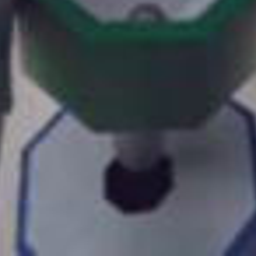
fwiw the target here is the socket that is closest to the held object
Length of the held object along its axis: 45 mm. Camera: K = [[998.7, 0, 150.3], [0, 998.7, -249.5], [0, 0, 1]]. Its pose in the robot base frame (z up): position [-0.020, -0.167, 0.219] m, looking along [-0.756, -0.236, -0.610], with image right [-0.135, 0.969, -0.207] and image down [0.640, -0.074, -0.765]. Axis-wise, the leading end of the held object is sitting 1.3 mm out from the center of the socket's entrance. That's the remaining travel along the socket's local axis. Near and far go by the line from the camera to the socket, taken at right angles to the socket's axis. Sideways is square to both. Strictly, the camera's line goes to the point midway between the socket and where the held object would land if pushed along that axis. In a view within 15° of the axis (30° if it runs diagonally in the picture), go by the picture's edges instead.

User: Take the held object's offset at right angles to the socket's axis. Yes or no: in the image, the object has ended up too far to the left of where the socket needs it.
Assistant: No
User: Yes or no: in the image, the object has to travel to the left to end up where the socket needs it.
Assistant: Yes
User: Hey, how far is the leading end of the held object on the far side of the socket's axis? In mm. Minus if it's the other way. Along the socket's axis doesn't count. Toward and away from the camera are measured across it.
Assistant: 2.6
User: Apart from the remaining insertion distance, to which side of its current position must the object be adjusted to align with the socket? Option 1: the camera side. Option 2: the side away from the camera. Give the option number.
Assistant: 1
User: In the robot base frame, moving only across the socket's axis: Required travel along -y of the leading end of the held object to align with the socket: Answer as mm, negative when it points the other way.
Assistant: -0.2
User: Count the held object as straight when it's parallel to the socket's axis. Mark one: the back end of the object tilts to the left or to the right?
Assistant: right
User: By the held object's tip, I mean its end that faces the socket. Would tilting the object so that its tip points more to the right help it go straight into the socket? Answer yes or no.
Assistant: yes
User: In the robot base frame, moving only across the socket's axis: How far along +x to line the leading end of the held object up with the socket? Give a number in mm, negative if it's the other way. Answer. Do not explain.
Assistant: 2.9
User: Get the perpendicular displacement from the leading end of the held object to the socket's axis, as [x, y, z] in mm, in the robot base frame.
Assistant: [2.9, 0.2, 0.0]
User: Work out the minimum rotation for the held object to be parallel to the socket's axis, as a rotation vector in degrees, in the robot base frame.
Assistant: [13, 5, 0]
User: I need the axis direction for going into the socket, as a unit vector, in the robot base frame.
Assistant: [0.00, 0.00, -1.00]
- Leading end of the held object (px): (138, 155)
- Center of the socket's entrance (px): (138, 178)
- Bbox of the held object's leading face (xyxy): [115, 135, 160, 175]
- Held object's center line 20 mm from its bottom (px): (140, 68)
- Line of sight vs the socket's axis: 31°
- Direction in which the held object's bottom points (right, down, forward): [-0.02, 0.81, 0.58]
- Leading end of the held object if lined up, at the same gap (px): (136, 174)
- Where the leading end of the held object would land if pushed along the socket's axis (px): (140, 159)
